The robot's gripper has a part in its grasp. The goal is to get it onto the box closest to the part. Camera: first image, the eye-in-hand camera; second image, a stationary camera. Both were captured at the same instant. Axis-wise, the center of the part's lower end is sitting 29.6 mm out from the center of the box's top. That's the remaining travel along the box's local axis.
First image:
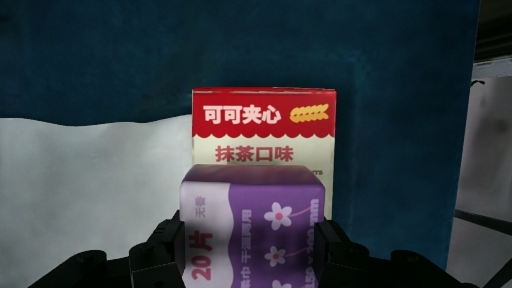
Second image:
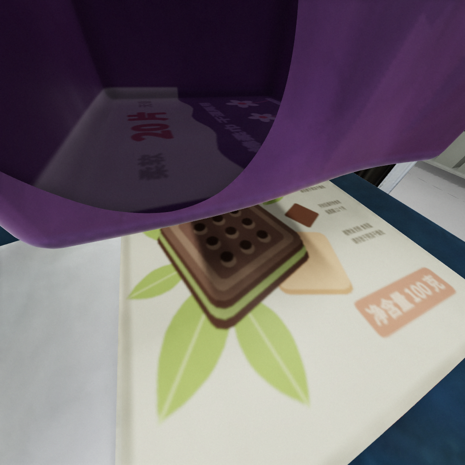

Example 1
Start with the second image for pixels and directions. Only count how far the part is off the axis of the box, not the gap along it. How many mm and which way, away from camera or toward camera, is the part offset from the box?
11.4 mm toward the camera.

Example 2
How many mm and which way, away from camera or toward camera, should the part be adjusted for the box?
11.4 mm away from the camera.

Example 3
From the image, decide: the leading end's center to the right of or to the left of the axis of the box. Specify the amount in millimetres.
7.3 mm left

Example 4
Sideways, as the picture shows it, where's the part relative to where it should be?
Too far left

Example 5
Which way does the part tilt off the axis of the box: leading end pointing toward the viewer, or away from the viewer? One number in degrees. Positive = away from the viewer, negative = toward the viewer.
0.0

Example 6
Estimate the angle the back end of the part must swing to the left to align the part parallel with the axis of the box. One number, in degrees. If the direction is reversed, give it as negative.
-1.6

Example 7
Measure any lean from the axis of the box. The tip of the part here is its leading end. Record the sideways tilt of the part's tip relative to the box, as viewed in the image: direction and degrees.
Right, 1.6°

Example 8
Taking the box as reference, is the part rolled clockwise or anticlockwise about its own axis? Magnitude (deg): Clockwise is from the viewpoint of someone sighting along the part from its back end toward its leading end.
0.2° clockwise

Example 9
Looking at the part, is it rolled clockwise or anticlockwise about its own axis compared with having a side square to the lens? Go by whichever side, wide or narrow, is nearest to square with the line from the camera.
Anticlockwise

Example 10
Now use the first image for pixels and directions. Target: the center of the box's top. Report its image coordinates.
[263, 197]

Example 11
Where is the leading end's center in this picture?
[247, 225]

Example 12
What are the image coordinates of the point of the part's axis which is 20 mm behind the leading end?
[247, 240]

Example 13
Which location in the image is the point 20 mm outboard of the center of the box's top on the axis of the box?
[265, 208]

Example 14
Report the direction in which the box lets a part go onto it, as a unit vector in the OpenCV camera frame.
[-0.05, -0.15, 0.99]

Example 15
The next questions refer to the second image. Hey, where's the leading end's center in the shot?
[230, 123]

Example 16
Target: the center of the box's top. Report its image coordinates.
[244, 191]

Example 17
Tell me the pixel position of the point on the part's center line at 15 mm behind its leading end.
[232, 45]

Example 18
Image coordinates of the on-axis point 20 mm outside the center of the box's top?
[250, 146]

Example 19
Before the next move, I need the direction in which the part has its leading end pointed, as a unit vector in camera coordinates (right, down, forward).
[-0.05, 0.68, 0.73]

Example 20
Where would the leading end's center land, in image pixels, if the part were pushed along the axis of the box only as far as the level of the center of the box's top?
[225, 205]

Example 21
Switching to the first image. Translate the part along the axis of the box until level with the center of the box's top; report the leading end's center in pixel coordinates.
[247, 207]

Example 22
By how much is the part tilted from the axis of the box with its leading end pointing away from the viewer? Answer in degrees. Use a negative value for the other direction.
0.9

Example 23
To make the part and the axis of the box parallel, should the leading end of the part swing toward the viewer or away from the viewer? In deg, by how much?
0.9° toward
